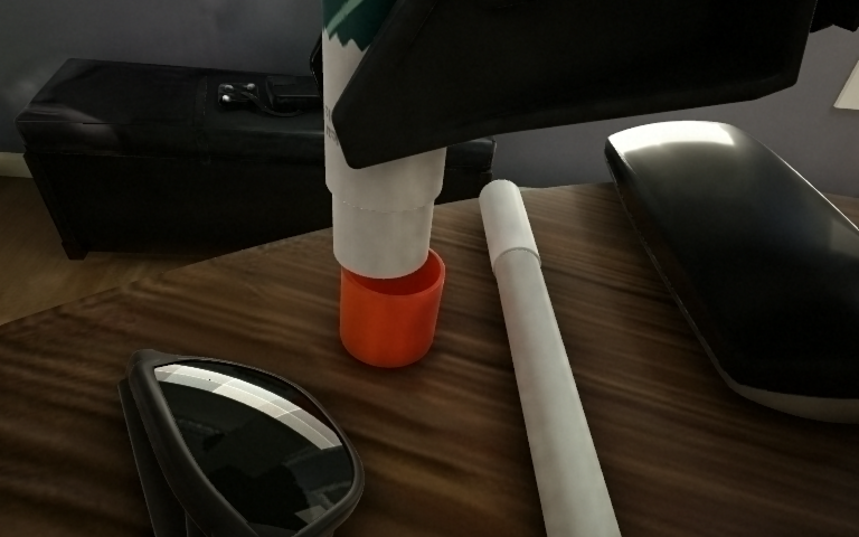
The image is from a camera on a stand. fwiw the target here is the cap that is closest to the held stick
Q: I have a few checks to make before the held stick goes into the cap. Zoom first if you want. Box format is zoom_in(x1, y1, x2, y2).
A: zoom_in(230, 0, 760, 530)
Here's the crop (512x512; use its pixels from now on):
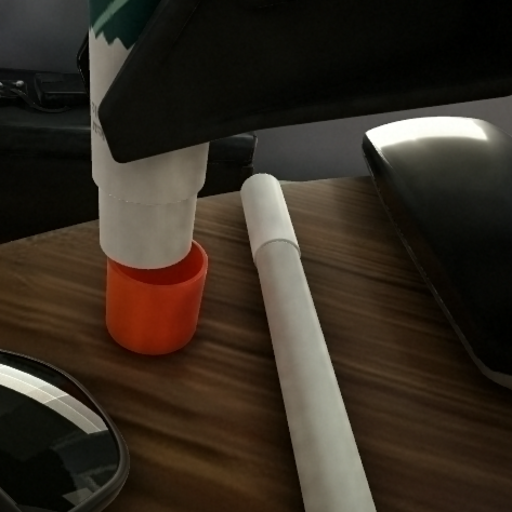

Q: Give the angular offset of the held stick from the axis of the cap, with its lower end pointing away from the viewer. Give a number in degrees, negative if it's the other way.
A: 1

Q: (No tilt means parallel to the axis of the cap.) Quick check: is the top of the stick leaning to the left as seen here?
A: Yes.

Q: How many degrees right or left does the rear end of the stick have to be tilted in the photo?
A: 2° right.

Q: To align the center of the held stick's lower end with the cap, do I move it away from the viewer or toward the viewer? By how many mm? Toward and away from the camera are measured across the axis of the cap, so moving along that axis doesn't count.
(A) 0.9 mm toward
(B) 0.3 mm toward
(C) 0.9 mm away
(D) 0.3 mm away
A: C

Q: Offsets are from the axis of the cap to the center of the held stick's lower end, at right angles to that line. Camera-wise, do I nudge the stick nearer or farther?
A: farther
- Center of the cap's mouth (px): x=158, y=255
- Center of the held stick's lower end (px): x=145, y=240
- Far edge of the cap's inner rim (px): x=160, y=230
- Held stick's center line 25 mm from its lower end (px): x=150, y=152
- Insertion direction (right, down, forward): [-0.12, 0.79, 0.60]
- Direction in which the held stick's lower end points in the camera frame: [-0.09, 0.79, 0.61]
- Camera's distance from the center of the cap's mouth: 14.7 cm
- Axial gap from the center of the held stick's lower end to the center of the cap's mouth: 5.3 mm
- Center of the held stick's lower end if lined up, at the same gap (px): x=160, y=239
